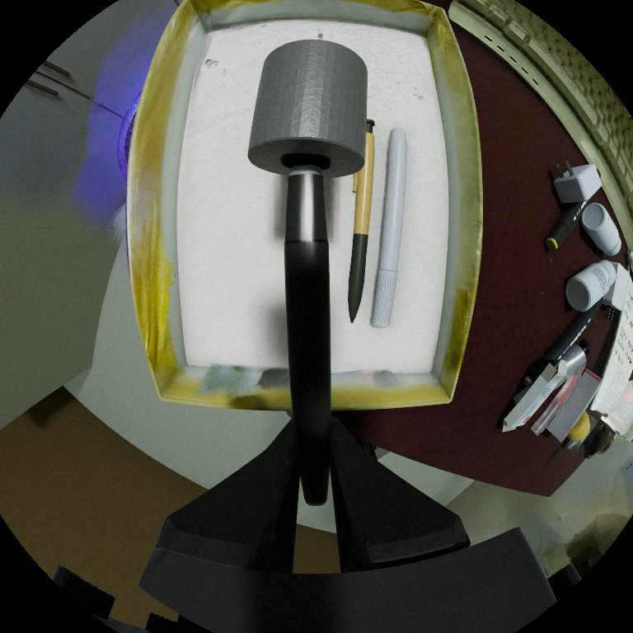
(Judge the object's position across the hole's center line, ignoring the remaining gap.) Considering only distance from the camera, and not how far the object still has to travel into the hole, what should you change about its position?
Move it closer to the camera

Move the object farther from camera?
No

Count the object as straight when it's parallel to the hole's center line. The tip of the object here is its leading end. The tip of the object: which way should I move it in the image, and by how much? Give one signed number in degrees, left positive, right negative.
-5°
